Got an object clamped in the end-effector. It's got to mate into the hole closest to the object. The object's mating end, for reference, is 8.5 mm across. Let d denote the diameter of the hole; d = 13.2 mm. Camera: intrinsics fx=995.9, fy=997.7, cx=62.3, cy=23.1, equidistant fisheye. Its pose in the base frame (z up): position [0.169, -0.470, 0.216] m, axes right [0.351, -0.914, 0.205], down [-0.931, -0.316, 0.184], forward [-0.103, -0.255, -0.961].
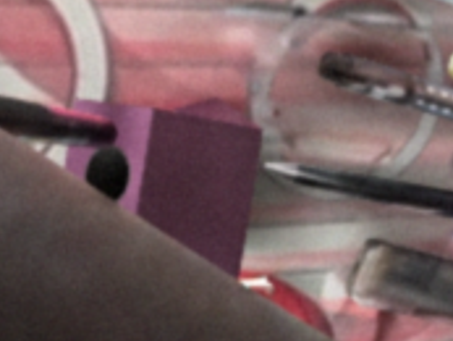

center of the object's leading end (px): (109, 134)
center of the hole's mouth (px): (107, 175)
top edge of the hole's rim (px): (111, 147)
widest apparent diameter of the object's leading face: 30 px
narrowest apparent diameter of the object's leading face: 21 px
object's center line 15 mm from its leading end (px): (61, 126)
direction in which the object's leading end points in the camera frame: [0.74, 0.19, 0.64]
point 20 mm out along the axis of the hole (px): (44, 167)
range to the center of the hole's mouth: 23.2 cm
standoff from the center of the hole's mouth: 0.5 mm
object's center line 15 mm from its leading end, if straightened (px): (63, 126)
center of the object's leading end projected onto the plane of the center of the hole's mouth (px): (111, 134)

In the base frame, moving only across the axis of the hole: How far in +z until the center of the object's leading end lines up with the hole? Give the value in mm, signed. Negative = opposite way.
3.1

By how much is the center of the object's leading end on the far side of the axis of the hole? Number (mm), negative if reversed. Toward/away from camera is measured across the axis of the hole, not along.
0.6

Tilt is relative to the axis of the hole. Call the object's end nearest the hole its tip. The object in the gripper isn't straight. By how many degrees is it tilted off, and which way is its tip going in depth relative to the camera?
2.8°, tip toward the camera

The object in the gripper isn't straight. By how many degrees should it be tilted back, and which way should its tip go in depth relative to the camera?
2.8°, tip away from the camera

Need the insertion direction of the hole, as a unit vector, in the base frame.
[0.00, -0.88, -0.47]

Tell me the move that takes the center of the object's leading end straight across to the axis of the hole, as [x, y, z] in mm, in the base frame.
[-8.9, -1.7, 3.1]
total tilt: 2.8°
